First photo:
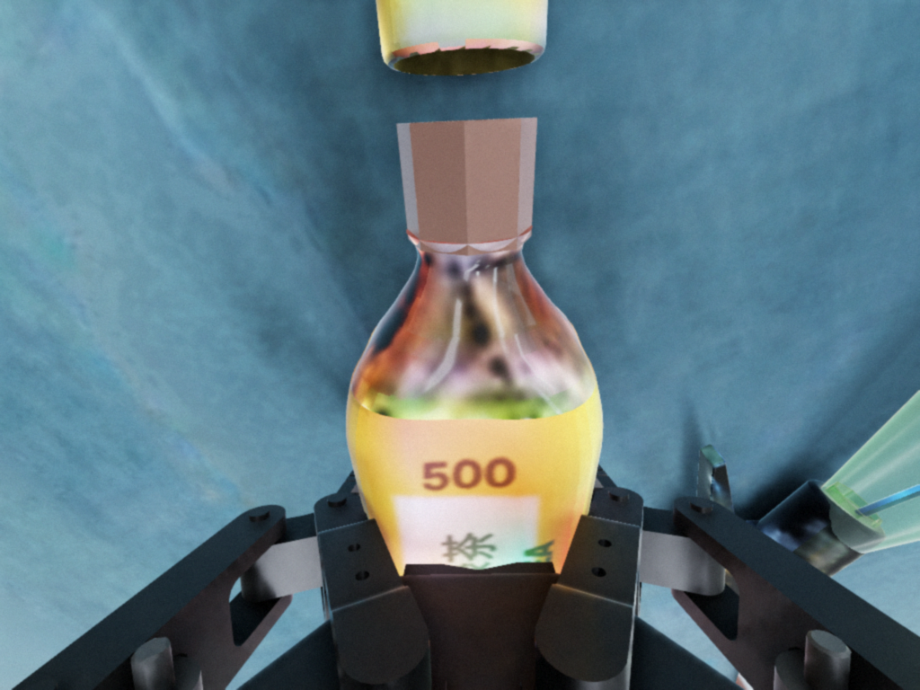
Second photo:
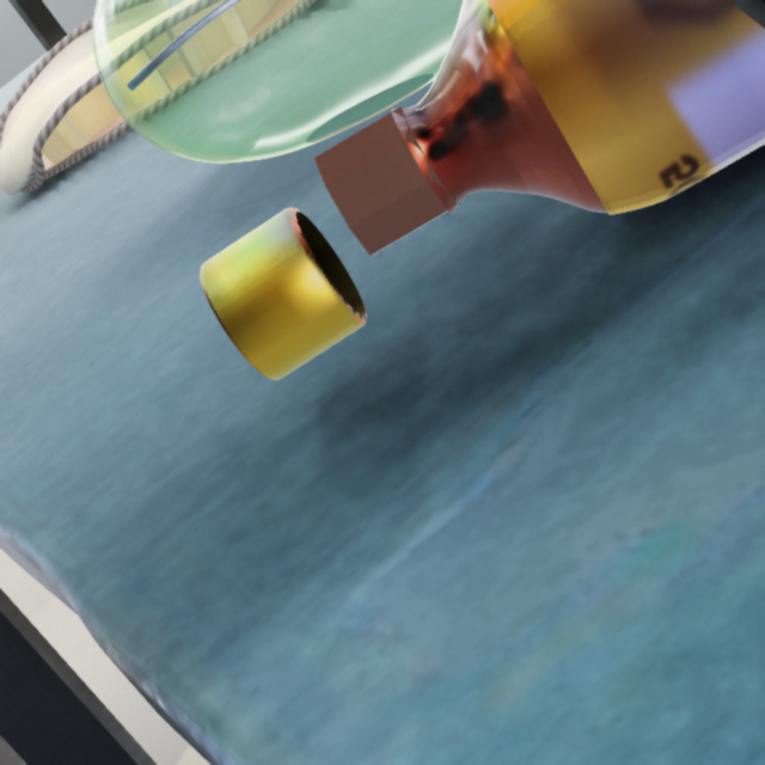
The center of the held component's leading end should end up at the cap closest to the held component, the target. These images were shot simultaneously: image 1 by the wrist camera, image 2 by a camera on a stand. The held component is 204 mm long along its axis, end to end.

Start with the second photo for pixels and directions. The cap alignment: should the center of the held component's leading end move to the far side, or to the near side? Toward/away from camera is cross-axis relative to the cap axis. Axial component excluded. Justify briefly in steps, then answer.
The second photo: leading end at (345,206), cap at (330,263)
The first photo: leading end at (466,120), cap at (463,63)
Let g be the gap along the axis, d the offset away from the second photo's camera, and s the offset downward in the second photo
s ≈ -9.2 mm
In the second photo it looks 10.1 mm out along the axis: 0.99 g + 0.16 d = 10.1
In the first photo it looks 0.1 mm across the axis (right is positive): 0.95 d - 0.3 s = 0.1
Solving: g = 10.7 mm, d = -2.8 mm
Answer: far side

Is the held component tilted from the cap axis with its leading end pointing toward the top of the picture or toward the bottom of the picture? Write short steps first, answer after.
Leading end at (345,206)
50 mm back along its center line: (533,96)
If it were straight, that would be at (527,87)
The difference has a component of 10.7 px toward the bottom of the picture
At about 4.41 px/mm, that's 10.7 / 4.41 = 2.4 mm
Its rear end leans asin(2.4 / 50) = 3° that way, so its leading end points toward the top of the picture
Answer: up

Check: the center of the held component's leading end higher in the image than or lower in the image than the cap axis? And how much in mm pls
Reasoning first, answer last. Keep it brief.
Leading end at (345,206), cap at (330,263)
Gap along the axis ≈ 10.7 mm
Pushed straight in, it lands at (307,231)
Its miss has a component of 39.2 px toward the top of the picture
Scale that way ≈ 4.29 px/mm
Offset = 39.2 / 4.29 = 9.1 mm
Answer: 9.1 mm higher

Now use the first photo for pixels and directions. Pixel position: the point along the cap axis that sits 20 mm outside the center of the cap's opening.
(467,169)

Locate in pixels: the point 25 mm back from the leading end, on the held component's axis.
(469,246)

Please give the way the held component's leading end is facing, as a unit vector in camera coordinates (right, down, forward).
[-0.04, -0.87, -0.50]

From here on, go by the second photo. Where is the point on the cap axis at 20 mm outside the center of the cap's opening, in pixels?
(401,217)

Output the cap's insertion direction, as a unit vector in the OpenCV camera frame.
[-0.83, 0.53, 0.17]

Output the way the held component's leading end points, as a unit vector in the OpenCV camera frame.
[-0.86, 0.49, 0.16]

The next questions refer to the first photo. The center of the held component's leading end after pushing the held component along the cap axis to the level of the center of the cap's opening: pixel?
(463,54)

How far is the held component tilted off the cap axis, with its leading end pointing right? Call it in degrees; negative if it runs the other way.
1

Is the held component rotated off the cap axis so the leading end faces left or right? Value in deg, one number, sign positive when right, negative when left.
1
